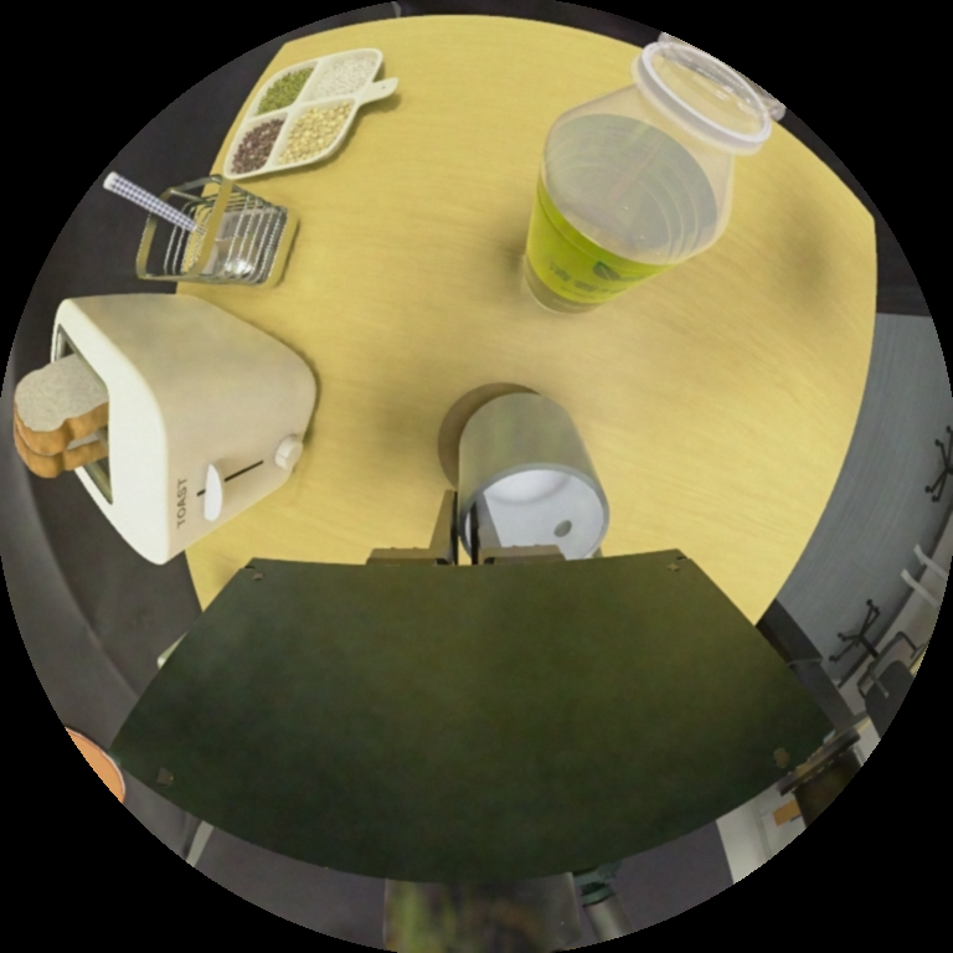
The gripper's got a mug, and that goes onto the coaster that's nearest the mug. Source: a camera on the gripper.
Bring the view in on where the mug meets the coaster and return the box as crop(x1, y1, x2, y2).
crop(390, 220, 710, 540)
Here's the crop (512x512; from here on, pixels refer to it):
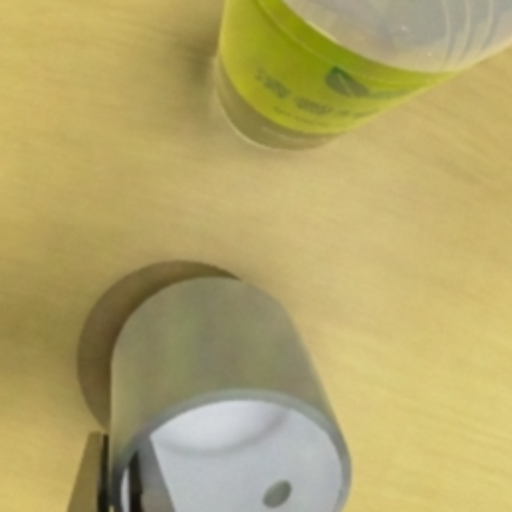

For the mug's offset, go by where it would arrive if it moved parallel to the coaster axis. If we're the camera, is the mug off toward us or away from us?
toward us

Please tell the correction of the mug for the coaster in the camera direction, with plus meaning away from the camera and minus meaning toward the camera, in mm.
+1.5 mm

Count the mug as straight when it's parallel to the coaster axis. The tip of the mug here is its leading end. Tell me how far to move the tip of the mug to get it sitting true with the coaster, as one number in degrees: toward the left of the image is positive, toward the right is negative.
-3°

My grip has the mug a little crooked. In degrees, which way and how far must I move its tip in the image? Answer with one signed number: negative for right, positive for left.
-3°

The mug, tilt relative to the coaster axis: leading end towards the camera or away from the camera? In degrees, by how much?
Towards, 11 degrees

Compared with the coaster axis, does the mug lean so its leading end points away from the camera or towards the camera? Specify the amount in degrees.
Towards, 11 degrees
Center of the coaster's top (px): (180, 367)
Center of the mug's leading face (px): (209, 369)
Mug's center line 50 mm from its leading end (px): (221, 430)
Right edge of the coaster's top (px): (285, 364)
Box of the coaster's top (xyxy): [76, 260, 285, 462]
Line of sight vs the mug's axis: 27 degrees

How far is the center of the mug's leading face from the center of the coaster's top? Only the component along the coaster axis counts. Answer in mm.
Can't tell exactly from this far: roughly 0 to 27 mm. A closer look would settle it.
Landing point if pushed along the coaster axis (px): (208, 363)
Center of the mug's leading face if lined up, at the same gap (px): (180, 373)
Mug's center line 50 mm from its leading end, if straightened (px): (214, 406)
